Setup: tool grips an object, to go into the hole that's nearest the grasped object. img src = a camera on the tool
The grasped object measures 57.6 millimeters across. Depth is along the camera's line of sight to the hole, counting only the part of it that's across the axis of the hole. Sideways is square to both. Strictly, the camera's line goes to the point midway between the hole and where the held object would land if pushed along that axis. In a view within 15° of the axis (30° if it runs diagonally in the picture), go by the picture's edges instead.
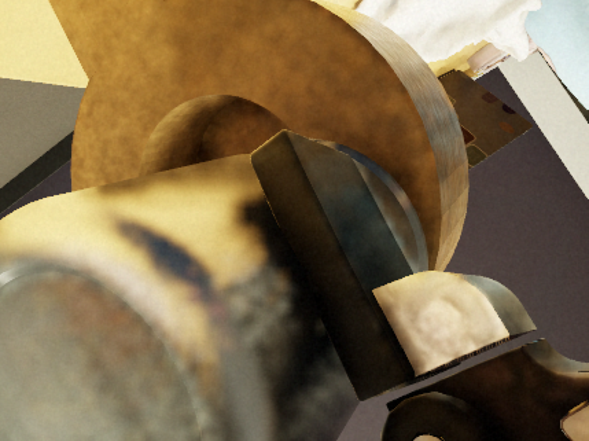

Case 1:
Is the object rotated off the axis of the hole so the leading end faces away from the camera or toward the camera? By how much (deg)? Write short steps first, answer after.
If it were straight, the object would be seen about 29° from end-on
It's seen about 25° from end-on
Its back end leans 29 - 25 = 4° toward the camera, so its leading end points away from the camera
Answer: away, 4°
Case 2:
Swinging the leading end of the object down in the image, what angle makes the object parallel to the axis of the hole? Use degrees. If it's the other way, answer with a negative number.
-1
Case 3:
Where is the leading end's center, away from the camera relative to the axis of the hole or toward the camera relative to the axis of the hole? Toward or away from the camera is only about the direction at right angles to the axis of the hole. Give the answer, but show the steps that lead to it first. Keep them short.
Leading end at [306, 254], hole at [221, 202]
Gap along the axis ≈ 3.3 mm
Pushed straight in, it lands at [312, 251]
Its miss has a component of 57.4 px toward the camera
Scale that way ≈ 3.26 px/mm
Offset = 57.4 / 3.26 = 17.6 mm
Answer: toward
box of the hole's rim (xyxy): [137, 95, 321, 305]
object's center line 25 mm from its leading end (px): [265, 282]
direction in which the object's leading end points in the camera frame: [0.45, -0.11, 0.88]
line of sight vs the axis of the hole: 34°
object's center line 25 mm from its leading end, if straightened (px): [260, 288]
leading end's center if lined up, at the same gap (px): [215, 205]
